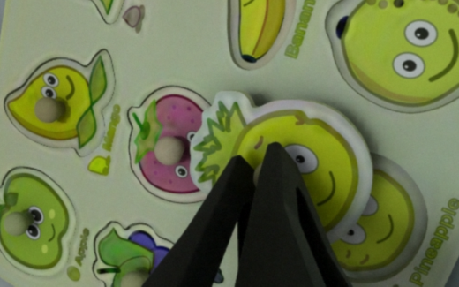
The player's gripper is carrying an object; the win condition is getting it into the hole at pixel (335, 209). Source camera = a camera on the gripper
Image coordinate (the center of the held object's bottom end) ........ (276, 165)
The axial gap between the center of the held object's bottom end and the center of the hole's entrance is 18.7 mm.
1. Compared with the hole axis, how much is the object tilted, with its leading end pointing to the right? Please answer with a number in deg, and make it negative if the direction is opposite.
0
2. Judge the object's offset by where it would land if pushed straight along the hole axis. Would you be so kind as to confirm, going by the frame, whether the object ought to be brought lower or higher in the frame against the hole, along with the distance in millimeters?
Lower, 21.1 mm
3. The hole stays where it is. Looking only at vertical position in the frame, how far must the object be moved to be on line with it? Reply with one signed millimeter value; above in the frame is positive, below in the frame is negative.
-21.1 mm
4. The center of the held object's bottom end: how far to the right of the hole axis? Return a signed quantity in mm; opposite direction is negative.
-18.3
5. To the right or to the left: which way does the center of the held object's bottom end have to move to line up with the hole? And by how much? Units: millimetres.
right, 18.3 mm
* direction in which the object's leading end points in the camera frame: [0.33, -0.14, 0.94]
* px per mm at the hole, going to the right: 2.6
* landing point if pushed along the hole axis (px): (289, 152)
